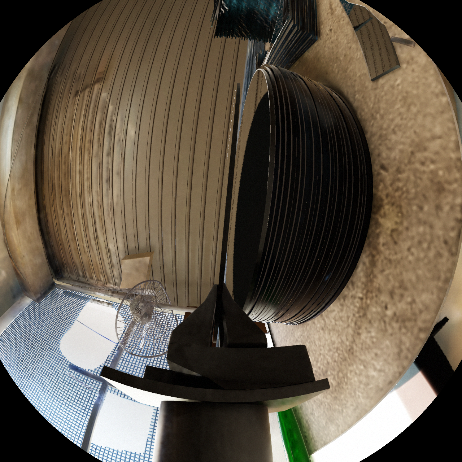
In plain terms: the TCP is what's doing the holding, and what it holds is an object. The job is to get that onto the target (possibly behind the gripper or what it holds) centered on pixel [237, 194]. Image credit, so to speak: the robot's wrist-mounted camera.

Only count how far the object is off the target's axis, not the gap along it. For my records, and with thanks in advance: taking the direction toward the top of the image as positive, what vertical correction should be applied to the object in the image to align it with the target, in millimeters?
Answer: +25.4 mm
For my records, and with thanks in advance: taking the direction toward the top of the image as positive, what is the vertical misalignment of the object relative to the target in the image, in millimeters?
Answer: -25.4 mm
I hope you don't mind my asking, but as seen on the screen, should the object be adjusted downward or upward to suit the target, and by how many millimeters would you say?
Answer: Upward, 25.4 mm
